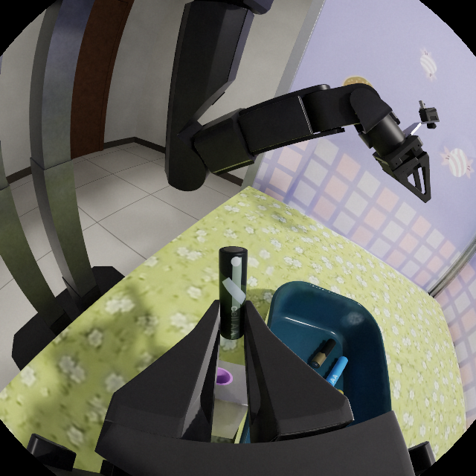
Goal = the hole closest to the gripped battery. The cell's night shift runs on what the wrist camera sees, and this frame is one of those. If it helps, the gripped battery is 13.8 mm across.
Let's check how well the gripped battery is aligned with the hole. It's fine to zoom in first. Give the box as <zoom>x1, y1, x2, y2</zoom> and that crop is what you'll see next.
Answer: <zoom>130, 230, 350, 450</zoom>
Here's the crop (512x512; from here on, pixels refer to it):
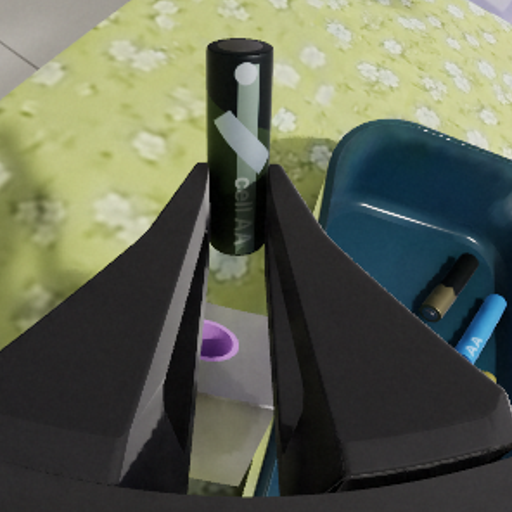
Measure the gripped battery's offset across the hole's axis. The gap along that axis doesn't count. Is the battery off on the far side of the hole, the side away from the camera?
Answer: No
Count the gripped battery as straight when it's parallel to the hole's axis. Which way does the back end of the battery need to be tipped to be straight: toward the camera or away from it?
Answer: The back end needs to be tipped away from the camera.
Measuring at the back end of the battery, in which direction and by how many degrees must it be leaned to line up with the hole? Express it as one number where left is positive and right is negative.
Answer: -12°
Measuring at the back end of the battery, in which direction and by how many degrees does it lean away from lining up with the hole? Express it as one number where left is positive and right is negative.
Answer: +12°
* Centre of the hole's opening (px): (204, 339)
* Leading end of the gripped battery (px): (237, 243)
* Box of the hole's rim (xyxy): [176, 322, 233, 357]
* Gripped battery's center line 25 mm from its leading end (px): (238, 156)
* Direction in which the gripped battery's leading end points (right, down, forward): [-0.02, 0.98, 0.21]
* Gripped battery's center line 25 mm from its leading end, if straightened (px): (263, 150)
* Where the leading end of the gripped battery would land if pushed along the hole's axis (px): (204, 350)
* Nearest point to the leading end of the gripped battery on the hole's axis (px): (236, 234)
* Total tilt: 18°
